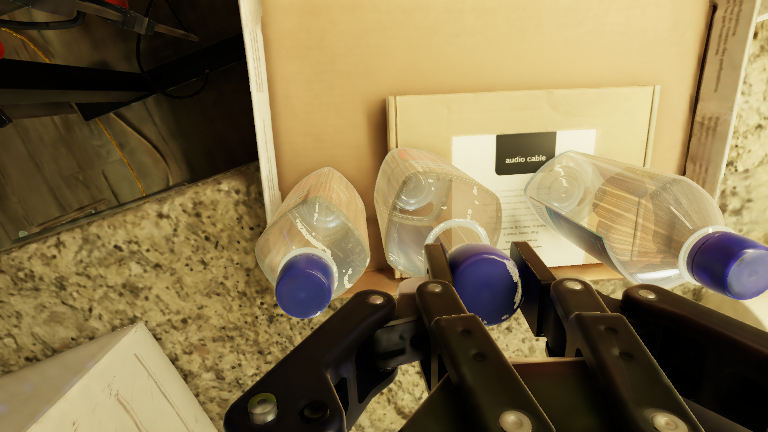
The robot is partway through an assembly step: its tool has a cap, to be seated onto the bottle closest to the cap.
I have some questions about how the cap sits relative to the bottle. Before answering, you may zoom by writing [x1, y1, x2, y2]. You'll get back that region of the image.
[380, 210, 500, 330]
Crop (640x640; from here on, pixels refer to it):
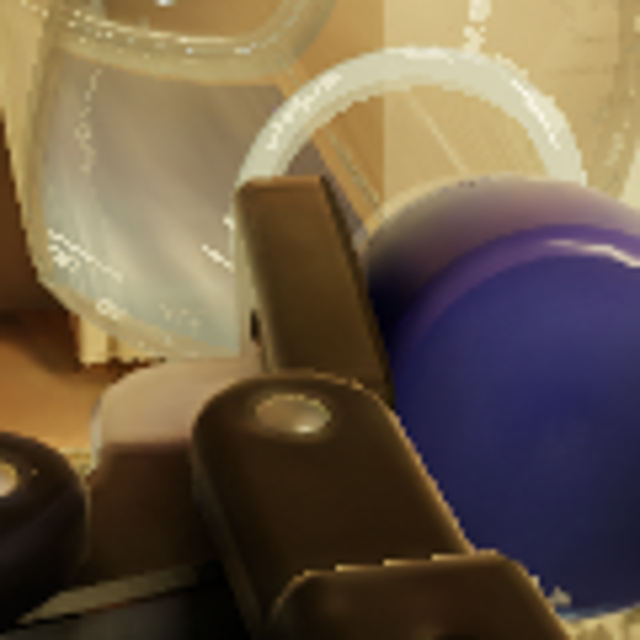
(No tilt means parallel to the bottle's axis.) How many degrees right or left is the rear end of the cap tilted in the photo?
5° left.
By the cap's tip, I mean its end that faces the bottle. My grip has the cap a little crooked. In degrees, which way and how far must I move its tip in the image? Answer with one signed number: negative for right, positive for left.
5°
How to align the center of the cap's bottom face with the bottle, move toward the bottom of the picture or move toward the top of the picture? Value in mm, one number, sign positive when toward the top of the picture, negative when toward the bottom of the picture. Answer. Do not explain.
-0.2
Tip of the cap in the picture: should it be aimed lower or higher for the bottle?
higher
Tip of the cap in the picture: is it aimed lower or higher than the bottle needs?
lower
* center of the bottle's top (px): [464, 302]
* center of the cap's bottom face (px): [504, 355]
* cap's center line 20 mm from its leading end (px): [566, 424]
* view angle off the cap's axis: 18 degrees
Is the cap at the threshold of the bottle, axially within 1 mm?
no
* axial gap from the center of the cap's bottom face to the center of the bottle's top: 10.9 mm
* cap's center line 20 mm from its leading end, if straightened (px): [588, 478]
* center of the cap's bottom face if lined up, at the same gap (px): [503, 358]
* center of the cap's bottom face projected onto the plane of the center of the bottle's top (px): [466, 300]
